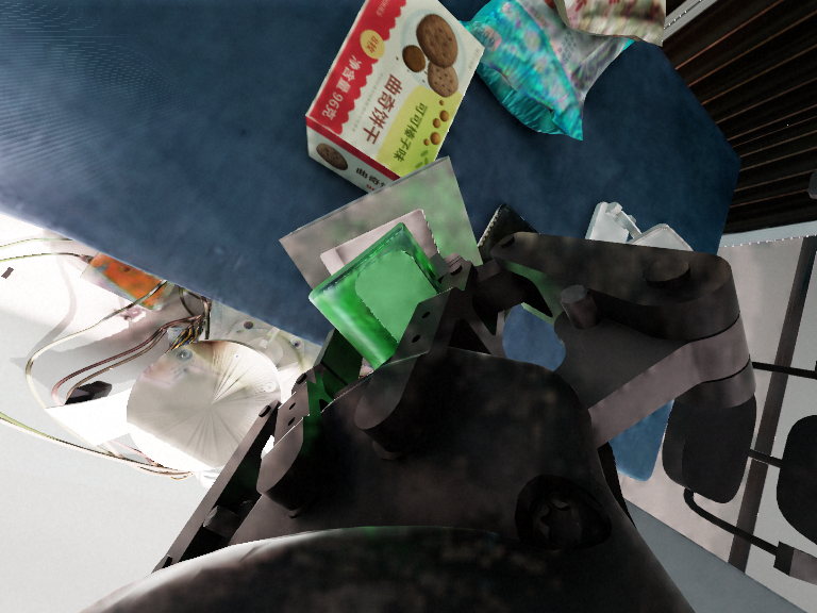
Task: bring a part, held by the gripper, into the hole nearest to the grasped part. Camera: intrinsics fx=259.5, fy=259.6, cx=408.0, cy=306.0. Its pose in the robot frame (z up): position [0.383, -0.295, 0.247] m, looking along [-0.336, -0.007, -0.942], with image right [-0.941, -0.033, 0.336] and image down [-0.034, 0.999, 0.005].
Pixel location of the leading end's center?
(394, 301)

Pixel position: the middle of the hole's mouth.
(395, 284)

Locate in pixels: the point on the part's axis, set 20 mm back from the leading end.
(392, 314)

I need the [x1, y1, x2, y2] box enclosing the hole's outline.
[318, 206, 462, 345]

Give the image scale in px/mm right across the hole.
1.6

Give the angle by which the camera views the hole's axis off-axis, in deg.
23

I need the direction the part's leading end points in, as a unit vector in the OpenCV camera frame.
[-0.01, -0.36, 0.93]

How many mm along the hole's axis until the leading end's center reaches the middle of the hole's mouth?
12.5 mm

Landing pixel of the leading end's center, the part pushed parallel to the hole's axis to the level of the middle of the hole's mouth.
(394, 292)

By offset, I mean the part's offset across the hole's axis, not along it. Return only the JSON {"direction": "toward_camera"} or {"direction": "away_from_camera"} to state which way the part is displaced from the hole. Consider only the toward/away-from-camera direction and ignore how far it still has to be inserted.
{"direction": "away_from_camera"}

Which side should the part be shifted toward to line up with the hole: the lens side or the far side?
the lens side

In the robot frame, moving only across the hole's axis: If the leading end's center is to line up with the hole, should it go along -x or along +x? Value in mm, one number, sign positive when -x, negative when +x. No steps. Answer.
-0.6

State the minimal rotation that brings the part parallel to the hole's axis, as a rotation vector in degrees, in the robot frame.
[-6, -1, 3]

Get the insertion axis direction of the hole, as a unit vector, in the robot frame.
[-0.26, -0.47, -0.85]

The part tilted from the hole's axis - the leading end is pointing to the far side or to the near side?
far side

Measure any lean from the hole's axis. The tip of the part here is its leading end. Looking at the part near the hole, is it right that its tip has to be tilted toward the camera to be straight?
Yes

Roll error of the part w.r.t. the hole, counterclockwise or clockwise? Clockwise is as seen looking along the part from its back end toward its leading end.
counterclockwise

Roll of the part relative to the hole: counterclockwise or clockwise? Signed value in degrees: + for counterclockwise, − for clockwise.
+12

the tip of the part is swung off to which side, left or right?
right

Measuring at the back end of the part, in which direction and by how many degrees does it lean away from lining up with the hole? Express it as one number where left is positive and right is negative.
+2°

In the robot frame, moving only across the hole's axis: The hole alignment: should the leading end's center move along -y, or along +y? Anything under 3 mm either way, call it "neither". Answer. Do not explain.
-y
